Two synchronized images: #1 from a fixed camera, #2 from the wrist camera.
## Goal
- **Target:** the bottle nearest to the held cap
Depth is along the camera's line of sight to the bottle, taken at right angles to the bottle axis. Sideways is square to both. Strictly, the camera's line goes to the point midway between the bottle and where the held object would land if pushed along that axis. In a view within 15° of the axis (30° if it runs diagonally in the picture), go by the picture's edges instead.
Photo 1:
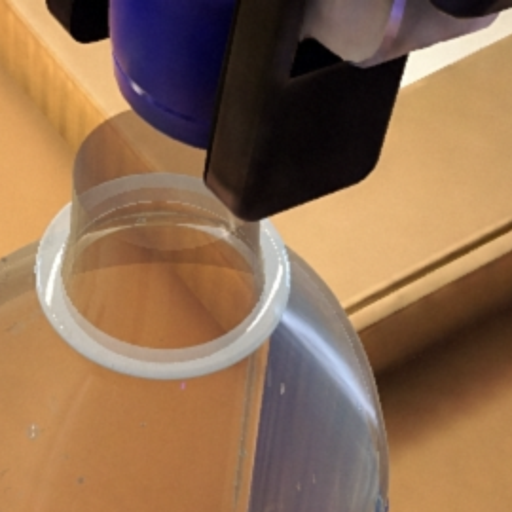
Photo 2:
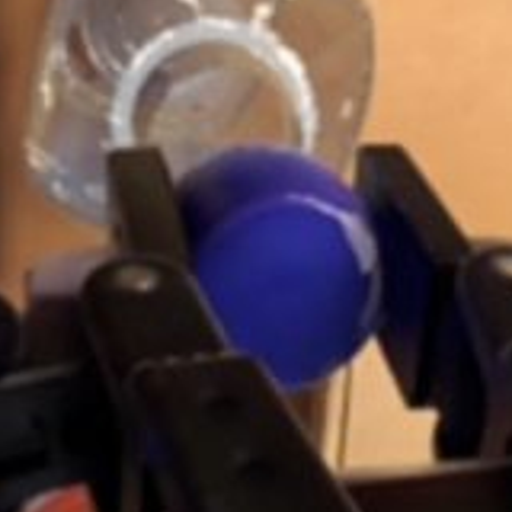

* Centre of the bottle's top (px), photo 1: [168, 174]
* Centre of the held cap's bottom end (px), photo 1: [235, 75]
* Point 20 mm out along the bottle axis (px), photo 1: [173, 52]
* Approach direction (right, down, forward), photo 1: [-0.07, 0.50, 0.86]
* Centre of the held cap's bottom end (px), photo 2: [253, 238]
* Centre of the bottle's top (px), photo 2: [226, 147]
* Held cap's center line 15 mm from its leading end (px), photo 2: [275, 278]
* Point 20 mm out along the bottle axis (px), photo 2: [241, 179]
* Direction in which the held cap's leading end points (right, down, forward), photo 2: [-0.03, -0.30, 0.95]
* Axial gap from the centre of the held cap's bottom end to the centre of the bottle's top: 0.0075 m
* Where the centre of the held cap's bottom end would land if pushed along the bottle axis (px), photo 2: [247, 224]
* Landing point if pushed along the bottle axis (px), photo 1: [231, 119]
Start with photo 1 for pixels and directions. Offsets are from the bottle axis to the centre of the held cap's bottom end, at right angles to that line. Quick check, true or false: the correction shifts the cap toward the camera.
True
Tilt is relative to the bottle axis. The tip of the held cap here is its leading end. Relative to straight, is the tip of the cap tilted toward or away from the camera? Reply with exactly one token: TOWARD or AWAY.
TOWARD
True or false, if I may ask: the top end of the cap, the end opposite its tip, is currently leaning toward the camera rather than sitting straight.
False
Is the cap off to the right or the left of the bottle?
It's off to the right.
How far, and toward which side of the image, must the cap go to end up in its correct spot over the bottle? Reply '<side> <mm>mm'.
left 7.3mm
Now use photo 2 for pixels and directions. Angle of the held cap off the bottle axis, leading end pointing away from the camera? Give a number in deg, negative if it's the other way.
-5
